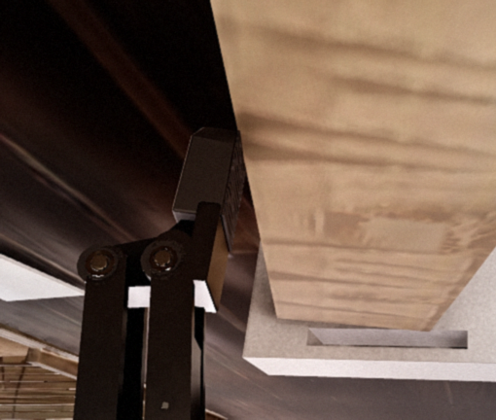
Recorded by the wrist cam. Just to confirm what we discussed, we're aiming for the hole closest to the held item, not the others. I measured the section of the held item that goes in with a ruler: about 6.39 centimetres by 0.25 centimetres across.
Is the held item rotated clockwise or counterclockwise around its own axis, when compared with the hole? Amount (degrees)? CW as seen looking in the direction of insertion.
clockwise, 1 degree
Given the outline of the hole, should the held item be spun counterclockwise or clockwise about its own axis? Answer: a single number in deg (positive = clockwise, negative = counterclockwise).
-1
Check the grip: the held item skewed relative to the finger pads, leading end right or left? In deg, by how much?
0 degrees
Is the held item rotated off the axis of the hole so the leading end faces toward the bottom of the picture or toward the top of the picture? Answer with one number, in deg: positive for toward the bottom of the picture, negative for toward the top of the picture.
-3
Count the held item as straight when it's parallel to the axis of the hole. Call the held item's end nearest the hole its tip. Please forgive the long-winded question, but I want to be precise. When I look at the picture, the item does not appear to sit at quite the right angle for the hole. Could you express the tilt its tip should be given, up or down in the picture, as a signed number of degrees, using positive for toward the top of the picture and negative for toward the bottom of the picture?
-3°
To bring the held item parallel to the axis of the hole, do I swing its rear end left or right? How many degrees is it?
left, 15 degrees
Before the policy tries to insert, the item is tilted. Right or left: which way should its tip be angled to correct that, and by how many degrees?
Right, 15 degrees
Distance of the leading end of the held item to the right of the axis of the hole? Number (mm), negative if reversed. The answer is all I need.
-11.7
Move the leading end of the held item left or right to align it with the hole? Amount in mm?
right, 11.7 mm
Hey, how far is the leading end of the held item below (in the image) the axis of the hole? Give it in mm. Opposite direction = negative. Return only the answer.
-4.6
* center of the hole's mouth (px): (385, 338)
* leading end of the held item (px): (354, 322)
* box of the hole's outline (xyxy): [306, 328, 467, 348]
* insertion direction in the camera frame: [0.17, 0.44, 0.88]
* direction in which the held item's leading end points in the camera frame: [-0.09, 0.39, 0.91]
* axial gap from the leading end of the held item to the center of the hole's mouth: 10.2 mm
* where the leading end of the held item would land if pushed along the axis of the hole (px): (358, 328)
